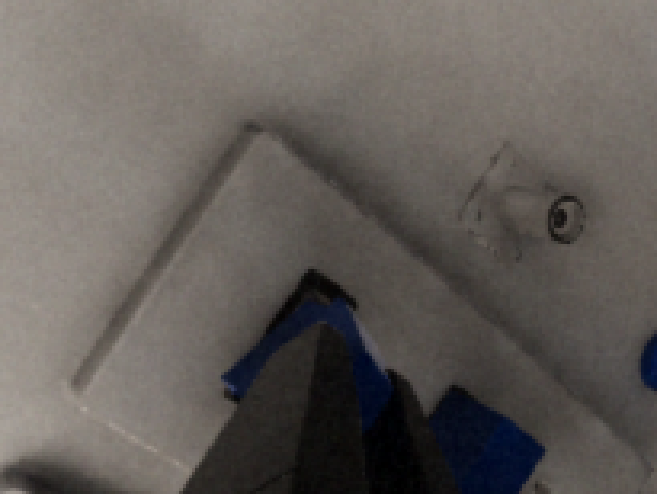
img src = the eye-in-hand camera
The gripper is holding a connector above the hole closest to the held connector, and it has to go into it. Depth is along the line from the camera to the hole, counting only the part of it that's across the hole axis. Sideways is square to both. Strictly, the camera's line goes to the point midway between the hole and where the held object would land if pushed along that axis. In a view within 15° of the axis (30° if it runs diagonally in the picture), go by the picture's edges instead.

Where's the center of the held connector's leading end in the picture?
(276,353)
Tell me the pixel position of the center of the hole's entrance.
(293,348)
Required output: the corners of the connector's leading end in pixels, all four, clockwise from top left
(220,377), (307,298), (330,330), (245,408)
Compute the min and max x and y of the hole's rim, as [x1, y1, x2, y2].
[241, 284, 343, 410]
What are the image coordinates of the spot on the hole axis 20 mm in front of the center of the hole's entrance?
(353,382)
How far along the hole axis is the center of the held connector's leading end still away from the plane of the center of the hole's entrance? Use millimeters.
3 mm
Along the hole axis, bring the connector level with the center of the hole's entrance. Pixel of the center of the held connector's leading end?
(269,349)
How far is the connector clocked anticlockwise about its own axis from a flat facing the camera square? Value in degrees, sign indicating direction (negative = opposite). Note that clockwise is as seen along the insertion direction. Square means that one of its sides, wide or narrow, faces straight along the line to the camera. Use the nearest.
-21
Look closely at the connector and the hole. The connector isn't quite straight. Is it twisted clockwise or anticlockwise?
clockwise
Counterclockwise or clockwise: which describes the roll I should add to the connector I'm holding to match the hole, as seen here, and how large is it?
Counterclockwise, 16°.
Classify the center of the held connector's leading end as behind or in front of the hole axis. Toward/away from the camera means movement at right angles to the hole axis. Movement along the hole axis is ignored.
in front
